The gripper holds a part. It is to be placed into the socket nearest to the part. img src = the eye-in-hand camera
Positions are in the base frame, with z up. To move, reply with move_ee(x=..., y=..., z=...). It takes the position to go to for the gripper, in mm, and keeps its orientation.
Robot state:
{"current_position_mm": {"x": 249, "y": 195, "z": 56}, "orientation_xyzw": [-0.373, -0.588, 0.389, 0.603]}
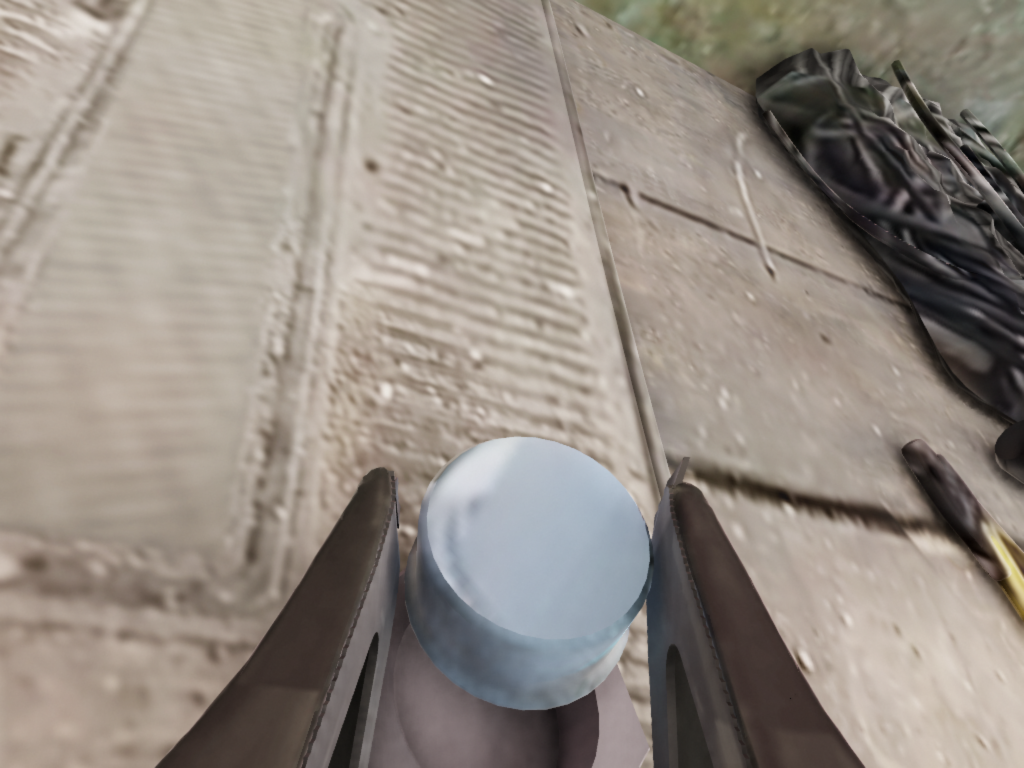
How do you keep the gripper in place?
move_ee(x=249, y=195, z=56)
